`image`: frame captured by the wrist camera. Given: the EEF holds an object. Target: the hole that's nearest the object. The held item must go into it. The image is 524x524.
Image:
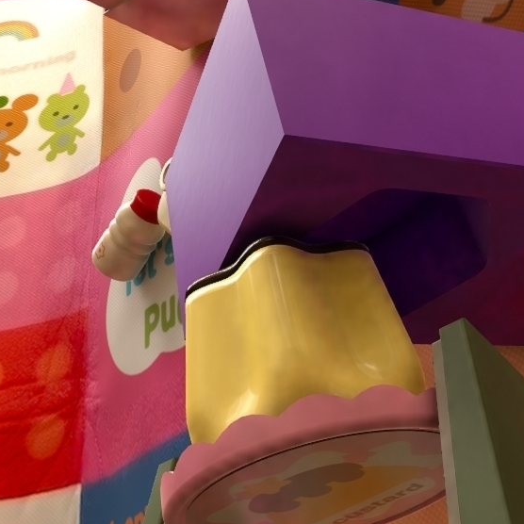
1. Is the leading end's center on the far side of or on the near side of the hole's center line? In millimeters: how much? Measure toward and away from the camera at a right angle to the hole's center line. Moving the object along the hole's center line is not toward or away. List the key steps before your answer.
Leading end at x=282, y=289, hole at x=387, y=263
Gap along the axis ≈ 2.4 mm
Pushed straight in, it lands at x=280, y=279
Its miss has a component of 13.4 px to the near side
Scale that way ≈ 2.58 px/mm
Offset = 13.4 / 2.58 = 5.2 mm
Answer: near side, 5.2 mm

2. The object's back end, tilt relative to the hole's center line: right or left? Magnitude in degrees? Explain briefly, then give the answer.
Leading end at x=282, y=289
30 mm back along its center line: x=314, y=426
If it were straight, that would be at x=313, y=425
The difference has a component of 0.4 px left
At about 5.46 px/mm, that's 0.4 / 5.46 = 0.1 mm
Its back end leans asin(0.1 / 30) = 0° that way
Answer: 0 deg

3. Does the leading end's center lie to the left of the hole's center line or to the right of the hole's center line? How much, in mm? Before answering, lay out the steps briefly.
Leading end at x=282, y=289, hole at x=387, y=263
Gap along the axis ≈ 2.4 mm
Pushed straight in, it lands at x=280, y=279
Its miss has a component of 107.3 px left
Scale that way ≈ 4.71 px/mm
Offset = 107.3 / 4.71 = 22.8 mm
Answer: left, 22.8 mm

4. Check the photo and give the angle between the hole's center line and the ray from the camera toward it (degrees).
58 deg

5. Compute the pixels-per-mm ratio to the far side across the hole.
2.5

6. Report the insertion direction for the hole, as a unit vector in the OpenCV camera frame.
[-0.20, -0.74, 0.64]

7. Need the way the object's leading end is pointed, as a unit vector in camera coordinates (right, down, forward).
[-0.20, -0.75, 0.63]

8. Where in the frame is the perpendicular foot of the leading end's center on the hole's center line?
x=390, y=272

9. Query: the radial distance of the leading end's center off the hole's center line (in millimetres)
23.4 mm
